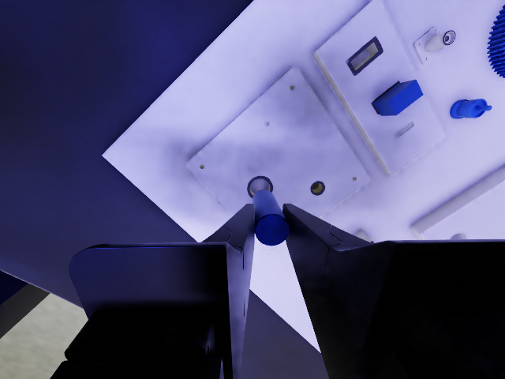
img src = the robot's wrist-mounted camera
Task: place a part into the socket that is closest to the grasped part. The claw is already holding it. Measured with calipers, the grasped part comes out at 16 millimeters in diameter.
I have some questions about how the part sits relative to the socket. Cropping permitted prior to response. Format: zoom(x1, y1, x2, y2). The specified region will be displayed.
zoom(190, 150, 320, 280)
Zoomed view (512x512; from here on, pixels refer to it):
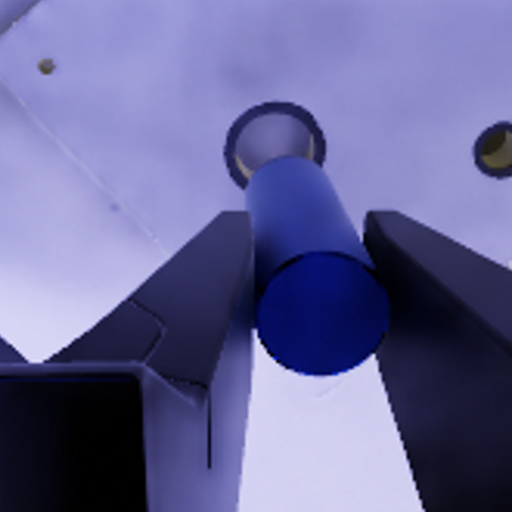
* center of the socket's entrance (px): (274, 151)
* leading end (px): (289, 198)
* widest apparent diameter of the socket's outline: 80 px
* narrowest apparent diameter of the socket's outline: 75 px
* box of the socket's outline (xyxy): [234, 113, 314, 189]
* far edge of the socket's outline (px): (283, 188)
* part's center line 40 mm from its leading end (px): (313, 284)
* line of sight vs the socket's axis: 19.5 deg
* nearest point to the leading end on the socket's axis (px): (288, 207)
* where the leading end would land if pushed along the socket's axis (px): (275, 144)
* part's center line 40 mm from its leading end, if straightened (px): (318, 315)

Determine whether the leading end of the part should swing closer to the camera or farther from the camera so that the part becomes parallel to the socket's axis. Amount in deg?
closer, 6.3 deg

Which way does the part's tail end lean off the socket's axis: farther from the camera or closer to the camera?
closer

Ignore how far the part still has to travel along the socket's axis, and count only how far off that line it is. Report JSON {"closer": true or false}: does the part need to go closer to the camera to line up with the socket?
{"closer": false}
